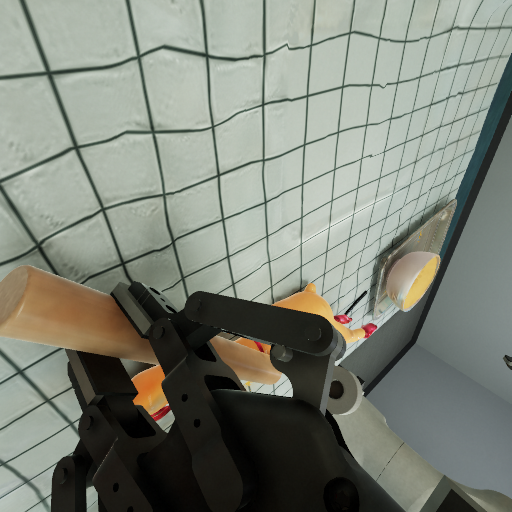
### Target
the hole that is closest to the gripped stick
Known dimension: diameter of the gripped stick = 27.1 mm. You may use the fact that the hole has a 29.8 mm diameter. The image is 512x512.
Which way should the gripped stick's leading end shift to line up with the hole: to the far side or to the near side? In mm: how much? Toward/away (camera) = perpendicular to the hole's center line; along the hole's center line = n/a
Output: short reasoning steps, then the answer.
Leading end at (270,370), hole at (334,389)
Gap along the axis ≈ 234.6 mm
Pushed straight in, it lands at (335,388)
Its miss has a component of 1.3 px to the near side
Scale that way ≈ 0.63 px/mm
Offset = 1.3 / 0.63 = 2.1 mm
Answer: far side, 2.1 mm
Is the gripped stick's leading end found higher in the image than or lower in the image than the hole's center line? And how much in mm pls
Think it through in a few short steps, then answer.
Leading end at (270,370), hole at (334,389)
Gap along the axis ≈ 234.6 mm
Pushed straight in, it lands at (335,388)
Its miss has a component of 1.0 px toward the top of the picture
Scale that way ≈ 0.66 px/mm
Offset = 1.0 / 0.66 = 1.5 mm
Answer: higher, 1.5 mm
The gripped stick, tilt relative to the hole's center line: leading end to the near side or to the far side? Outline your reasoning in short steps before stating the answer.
If it were straight, the gripped stick would be seen about 28° from end-on
It's seen about 25° from end-on
Its rear end leans 28 - 25 = 3° to the near side, so its leading end points to the far side
Answer: far side
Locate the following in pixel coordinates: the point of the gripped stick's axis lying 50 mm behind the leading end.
(246,363)
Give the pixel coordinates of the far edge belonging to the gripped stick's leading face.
(258,367)
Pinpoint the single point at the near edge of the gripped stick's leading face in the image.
(282,373)
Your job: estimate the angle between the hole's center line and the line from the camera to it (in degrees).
16°
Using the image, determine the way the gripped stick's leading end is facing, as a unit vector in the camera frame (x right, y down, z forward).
[0.45, 0.42, 0.78]
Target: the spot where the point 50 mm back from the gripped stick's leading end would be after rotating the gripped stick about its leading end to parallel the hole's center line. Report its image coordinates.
(244,363)
